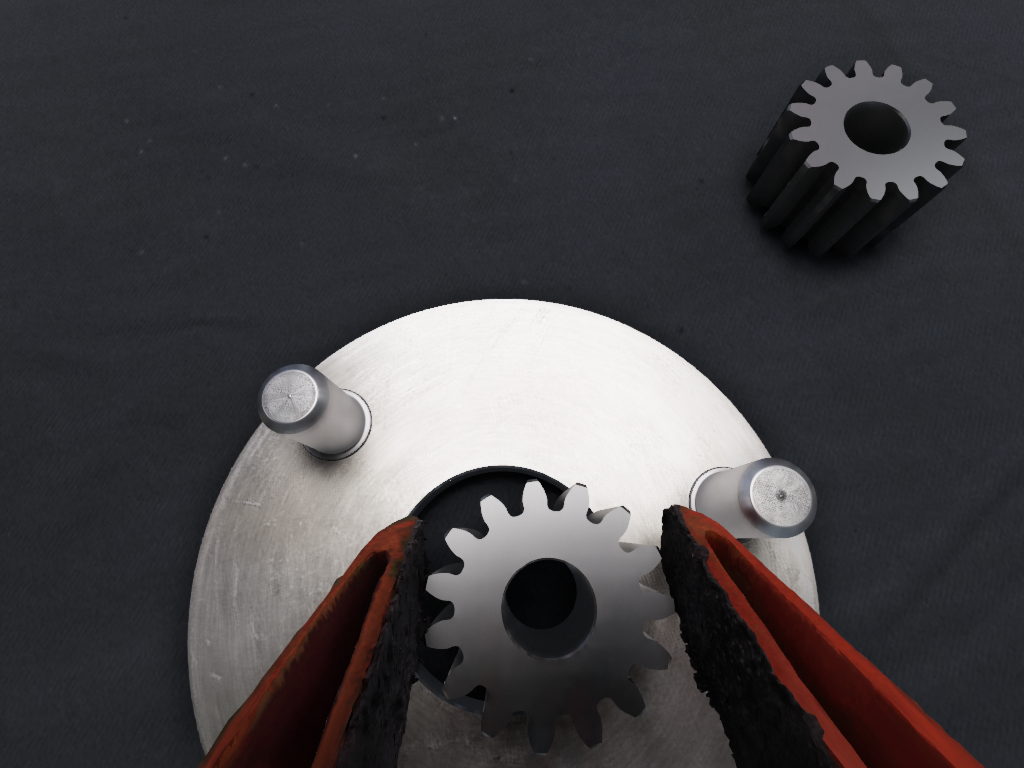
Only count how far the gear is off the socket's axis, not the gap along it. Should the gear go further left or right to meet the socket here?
left

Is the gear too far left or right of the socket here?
right

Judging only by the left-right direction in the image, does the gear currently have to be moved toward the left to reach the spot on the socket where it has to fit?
Yes

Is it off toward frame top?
No
